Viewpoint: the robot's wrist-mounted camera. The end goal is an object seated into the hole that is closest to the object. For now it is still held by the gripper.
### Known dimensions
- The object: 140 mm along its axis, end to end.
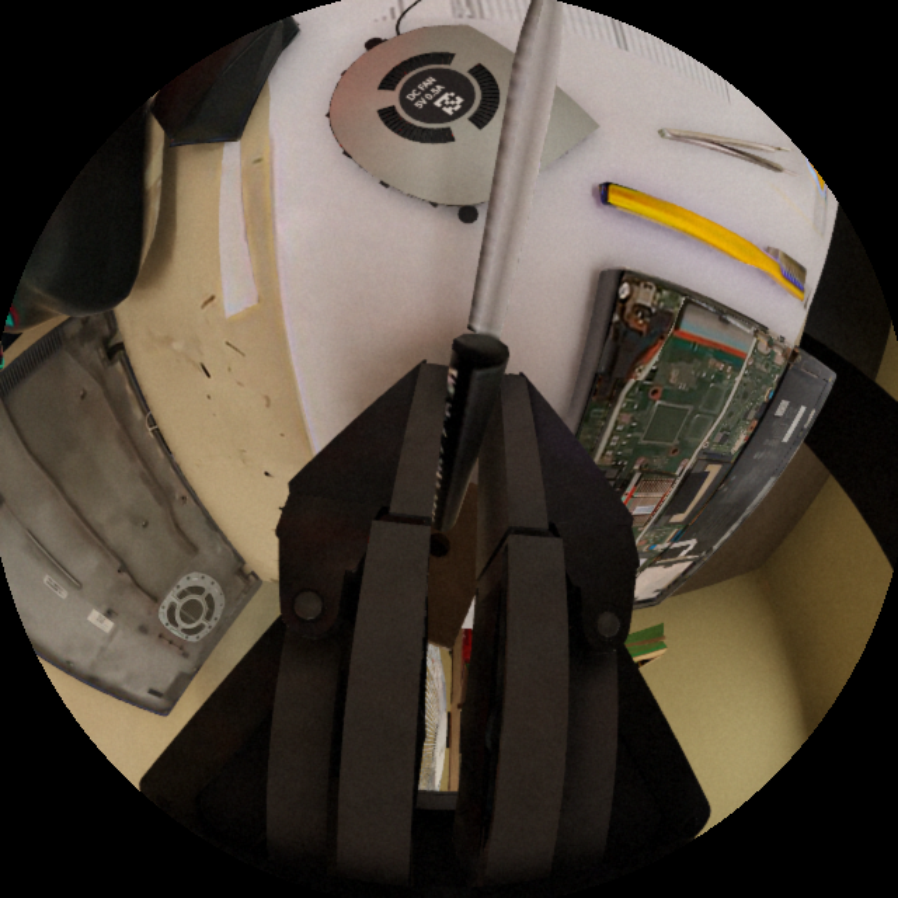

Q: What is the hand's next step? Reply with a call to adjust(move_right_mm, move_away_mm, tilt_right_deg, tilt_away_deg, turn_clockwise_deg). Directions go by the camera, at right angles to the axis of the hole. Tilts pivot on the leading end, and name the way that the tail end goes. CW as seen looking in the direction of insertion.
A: adjust(0.3, 0.4, -1, -2, 0)
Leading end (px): (442, 518)
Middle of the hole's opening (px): (438, 544)
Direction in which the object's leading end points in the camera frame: [-0.11, 0.62, 0.78]
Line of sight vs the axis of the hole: 20°
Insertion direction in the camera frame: [-0.09, 0.60, 0.79]
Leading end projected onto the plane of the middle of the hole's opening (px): (437, 545)
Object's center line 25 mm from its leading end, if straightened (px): (448, 481)
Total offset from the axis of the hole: 0.5 mm
